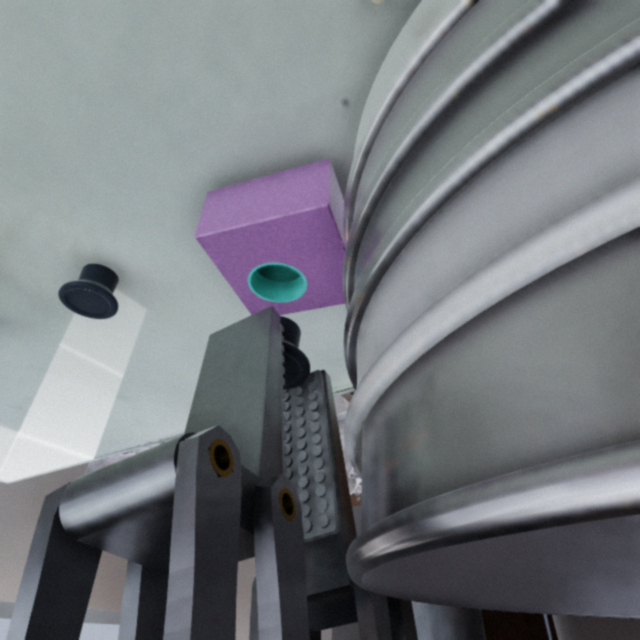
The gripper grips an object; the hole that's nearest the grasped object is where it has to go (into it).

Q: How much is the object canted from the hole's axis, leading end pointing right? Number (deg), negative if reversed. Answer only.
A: 2
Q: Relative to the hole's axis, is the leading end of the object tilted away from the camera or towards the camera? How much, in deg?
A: away, 6°
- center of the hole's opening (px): [277, 283]
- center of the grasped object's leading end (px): [278, 331]
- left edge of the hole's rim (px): [250, 280]
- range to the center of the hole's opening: 16.5 cm
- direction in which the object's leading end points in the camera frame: [0.05, -0.72, 0.69]
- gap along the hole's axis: 2.22 cm
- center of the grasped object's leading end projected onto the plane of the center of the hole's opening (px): [283, 284]
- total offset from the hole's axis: 0.22 cm
